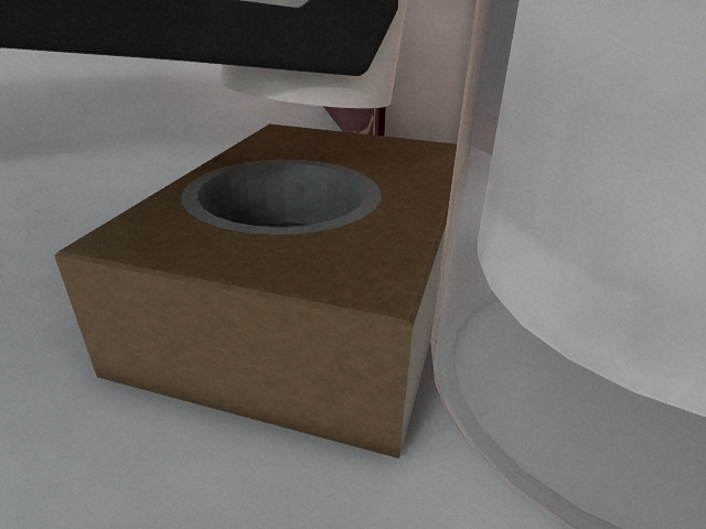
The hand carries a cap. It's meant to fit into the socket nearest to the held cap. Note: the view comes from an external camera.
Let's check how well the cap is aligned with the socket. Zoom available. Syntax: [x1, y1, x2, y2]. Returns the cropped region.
[90, 0, 470, 380]
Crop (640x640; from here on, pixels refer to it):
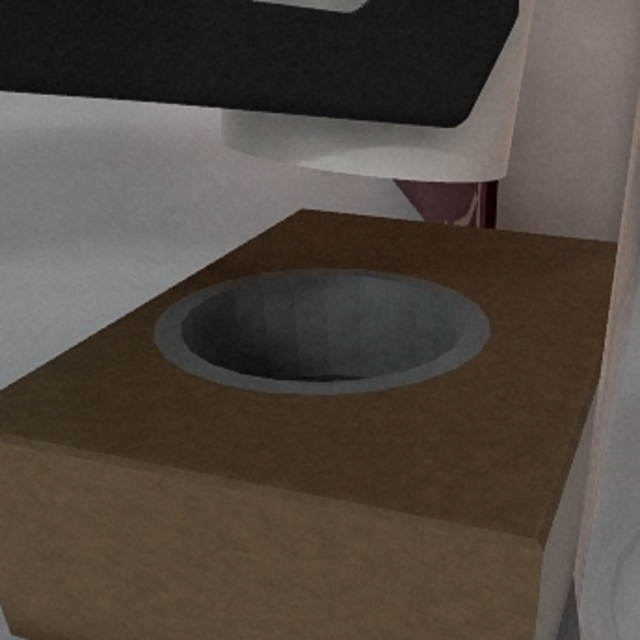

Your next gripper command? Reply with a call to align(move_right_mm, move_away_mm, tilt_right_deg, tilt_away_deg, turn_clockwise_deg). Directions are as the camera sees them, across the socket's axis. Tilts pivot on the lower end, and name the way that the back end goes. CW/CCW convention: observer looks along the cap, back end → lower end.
align(-6.5, -7.9, -6, -5, 0)
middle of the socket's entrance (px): (324, 321)
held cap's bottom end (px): (365, 155)
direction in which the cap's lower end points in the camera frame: [-0.12, 0.89, 0.43]
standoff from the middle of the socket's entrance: 20.3 mm
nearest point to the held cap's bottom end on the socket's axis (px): (315, 170)
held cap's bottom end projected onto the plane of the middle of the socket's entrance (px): (369, 298)
